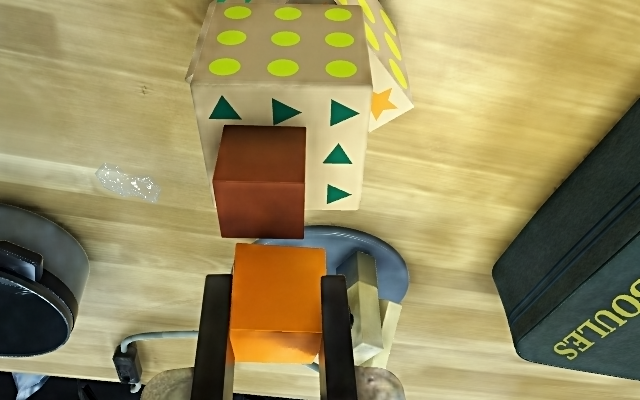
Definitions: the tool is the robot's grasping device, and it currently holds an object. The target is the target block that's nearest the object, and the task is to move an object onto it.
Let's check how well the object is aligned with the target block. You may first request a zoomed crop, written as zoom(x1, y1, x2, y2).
zoom(180, 110, 470, 400)
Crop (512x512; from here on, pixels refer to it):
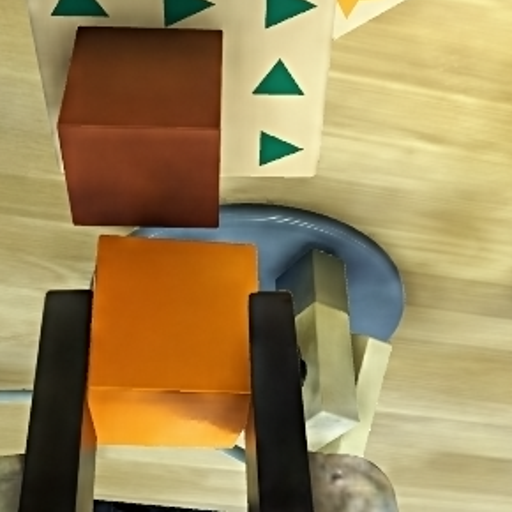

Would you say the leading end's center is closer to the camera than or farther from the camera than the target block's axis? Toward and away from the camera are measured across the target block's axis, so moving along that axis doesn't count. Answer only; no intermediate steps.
Farther

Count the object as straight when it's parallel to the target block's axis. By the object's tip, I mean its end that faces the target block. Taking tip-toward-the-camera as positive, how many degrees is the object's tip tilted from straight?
8 degrees

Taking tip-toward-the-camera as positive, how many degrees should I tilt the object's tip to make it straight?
-8 degrees

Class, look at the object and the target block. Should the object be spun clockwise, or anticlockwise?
anticlockwise

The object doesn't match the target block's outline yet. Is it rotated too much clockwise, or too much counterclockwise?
It's rotated too much clockwise.

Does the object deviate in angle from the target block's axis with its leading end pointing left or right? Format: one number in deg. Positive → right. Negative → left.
-3

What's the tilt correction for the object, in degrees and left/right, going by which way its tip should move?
3° right

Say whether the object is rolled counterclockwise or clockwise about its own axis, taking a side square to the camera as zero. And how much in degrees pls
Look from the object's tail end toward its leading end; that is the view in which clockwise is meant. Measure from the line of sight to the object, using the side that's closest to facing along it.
Clockwise, 6°

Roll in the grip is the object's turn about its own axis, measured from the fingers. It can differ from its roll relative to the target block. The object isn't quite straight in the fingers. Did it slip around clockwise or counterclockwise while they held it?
It slipped around clockwise, 7 degrees.

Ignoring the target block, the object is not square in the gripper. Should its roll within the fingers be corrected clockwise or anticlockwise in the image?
Anticlockwise

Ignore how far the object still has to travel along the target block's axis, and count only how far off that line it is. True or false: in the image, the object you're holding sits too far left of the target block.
False

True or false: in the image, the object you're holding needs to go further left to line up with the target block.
True
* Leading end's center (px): x=169, y=275
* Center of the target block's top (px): x=142, y=181
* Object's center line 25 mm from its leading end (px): x=167, y=419
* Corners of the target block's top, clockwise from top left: x=54, y=125, x=221, y=129, x=219, y=230, x=71, y=227
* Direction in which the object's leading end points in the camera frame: [-0.03, -0.82, 0.58]
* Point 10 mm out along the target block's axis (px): x=137, y=228
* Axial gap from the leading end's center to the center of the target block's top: 8.3 mm
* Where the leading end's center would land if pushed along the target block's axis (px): x=172, y=237
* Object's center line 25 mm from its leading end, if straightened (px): x=160, y=409
